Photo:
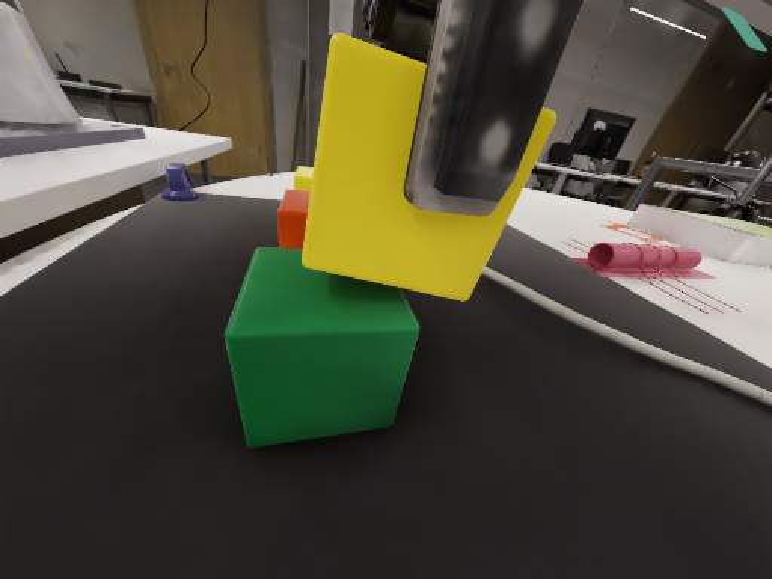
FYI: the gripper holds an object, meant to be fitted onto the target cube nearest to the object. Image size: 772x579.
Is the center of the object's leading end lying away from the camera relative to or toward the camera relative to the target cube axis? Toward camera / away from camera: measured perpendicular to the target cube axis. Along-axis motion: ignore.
away

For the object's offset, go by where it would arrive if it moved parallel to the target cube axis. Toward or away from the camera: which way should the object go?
Toward the camera

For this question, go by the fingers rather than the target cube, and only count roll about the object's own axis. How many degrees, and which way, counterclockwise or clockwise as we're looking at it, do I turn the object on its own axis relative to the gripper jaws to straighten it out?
11 degrees counterclockwise

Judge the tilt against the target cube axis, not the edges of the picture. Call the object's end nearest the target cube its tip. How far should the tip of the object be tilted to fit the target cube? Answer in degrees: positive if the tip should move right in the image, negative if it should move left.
+6°

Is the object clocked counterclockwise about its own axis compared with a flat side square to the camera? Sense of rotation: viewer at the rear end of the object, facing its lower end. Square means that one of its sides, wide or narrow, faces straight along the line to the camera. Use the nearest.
yes

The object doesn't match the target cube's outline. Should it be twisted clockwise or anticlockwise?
anticlockwise

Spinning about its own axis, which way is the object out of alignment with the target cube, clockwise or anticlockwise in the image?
It's out clockwise.

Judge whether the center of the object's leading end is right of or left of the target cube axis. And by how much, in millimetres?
18.7 mm right

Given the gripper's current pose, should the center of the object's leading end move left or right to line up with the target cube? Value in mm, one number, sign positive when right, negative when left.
-18.7

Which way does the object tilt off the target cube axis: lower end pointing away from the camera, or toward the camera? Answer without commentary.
toward

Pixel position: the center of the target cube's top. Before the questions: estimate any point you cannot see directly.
(326, 279)

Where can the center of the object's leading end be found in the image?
(384, 254)

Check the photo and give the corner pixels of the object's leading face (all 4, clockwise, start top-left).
(325, 219), (434, 245), (469, 304), (299, 269)

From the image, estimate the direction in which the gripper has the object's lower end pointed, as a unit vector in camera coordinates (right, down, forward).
[-0.26, 0.85, 0.47]

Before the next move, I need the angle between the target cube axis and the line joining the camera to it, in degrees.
60

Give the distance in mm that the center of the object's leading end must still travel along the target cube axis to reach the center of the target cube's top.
6.1 mm

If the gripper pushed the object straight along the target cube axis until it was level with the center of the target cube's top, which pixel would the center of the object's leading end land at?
(382, 269)

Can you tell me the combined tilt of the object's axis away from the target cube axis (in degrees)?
7
